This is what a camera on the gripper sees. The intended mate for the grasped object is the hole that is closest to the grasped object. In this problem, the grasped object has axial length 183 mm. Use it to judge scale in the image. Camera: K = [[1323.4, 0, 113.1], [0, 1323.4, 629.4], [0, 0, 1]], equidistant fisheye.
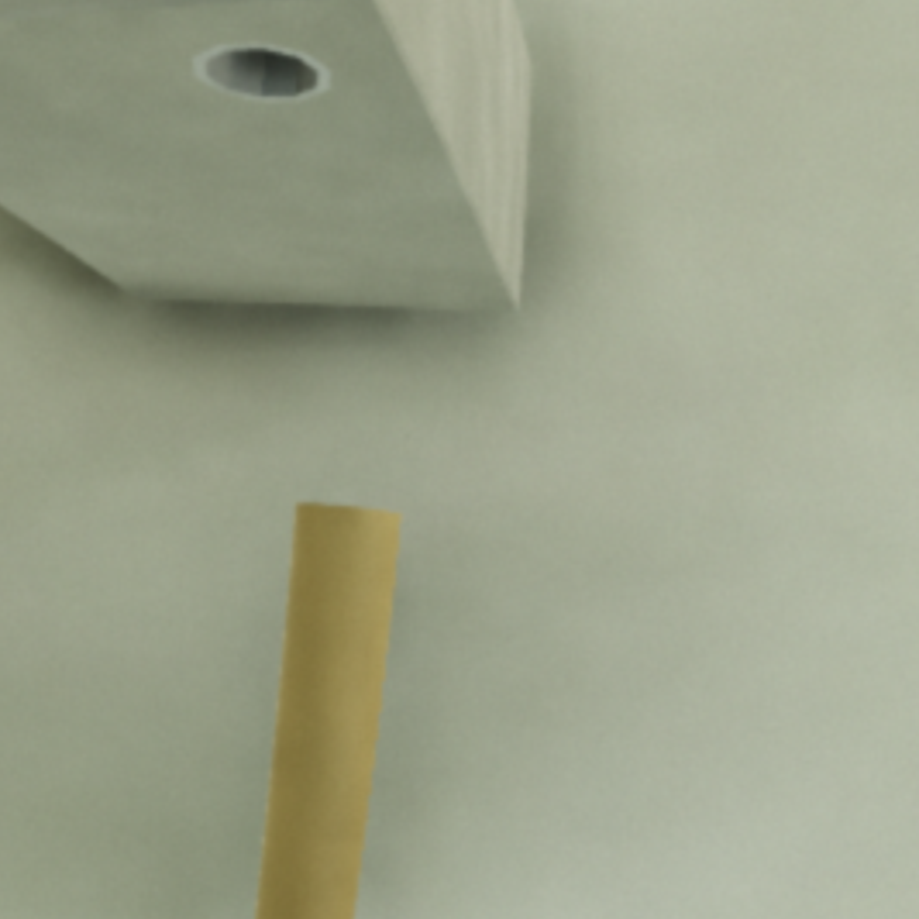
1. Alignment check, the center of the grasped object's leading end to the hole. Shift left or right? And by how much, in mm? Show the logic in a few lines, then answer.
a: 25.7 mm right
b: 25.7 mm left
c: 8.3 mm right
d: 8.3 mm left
Leading end at (347, 509), hole at (261, 73)
Gap along the axis ≈ 28.7 mm
Pushed straight in, it lands at (386, 80)
Its miss has a component of 125.2 px right
Scale that way ≈ 15.16 px/mm
Offset = 125.2 / 15.16 = 8.3 mm
Final answer: d
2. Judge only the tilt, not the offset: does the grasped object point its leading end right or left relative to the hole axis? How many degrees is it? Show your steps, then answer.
Leading end at (347, 509)
20 mm back along its center line: (314, 829)
If it were straight, that would be at (308, 831)
The difference has a component of 6.6 px right
At about 16.0 px/mm, that's 6.6 / 16.0 = 0.4 mm
Its back end leans asin(0.4 / 20) = 1° that way, so its leading end points left
Final answer: 1° left
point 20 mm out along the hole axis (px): (231, 360)
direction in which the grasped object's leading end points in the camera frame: [0.09, -0.99, -0.05]
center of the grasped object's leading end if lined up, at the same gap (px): (215, 495)
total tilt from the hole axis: 3°
